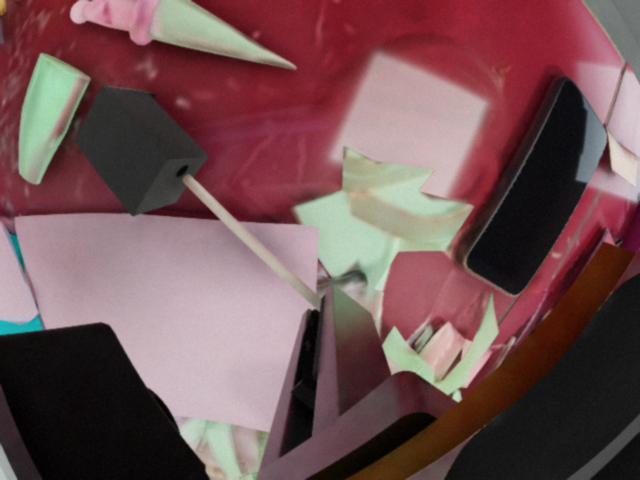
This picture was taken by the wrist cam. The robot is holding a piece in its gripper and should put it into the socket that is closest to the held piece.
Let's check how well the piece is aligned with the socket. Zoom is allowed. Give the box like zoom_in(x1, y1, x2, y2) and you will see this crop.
zoom_in(130, 150, 230, 250)
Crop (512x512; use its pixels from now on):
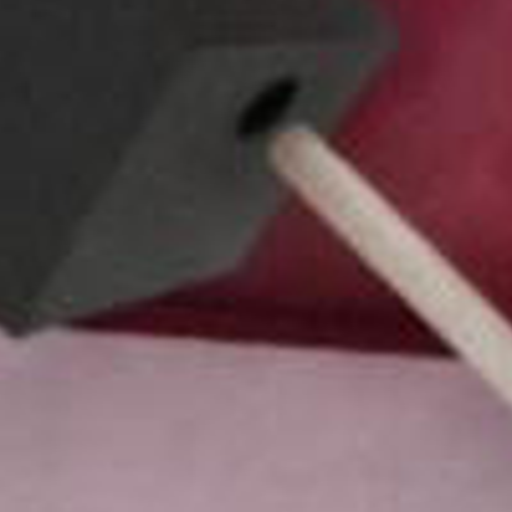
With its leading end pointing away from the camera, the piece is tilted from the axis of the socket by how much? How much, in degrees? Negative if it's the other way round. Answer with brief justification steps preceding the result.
If it were straight, the piece would be seen about 69° from end-on
It's seen about 59° from end-on
Its back end leans 69 - 59 = 10° towards the camera, so its leading end points away from the camera
Answer: 10
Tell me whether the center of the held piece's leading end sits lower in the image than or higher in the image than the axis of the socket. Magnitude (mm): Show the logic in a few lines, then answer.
Leading end at (286, 141), socket at (267, 108)
Gap along the axis ≈ 3.2 mm
Pushed straight in, it lands at (262, 115)
Its miss has a component of 8.9 px down in the image
Scale that way ≈ 12.28 px/mm
Offset = 8.9 / 12.28 = 0.7 mm
Answer: Lower, 0.7 mm
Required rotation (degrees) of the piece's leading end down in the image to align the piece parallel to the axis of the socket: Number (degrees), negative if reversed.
-1
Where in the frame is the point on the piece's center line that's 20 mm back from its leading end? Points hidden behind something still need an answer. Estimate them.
(443, 298)
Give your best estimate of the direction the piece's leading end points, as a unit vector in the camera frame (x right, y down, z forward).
[-0.74, -0.66, 0.08]
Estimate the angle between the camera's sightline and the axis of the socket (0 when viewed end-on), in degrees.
67 degrees
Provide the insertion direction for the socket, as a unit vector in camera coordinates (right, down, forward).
[-0.71, -0.70, -0.07]
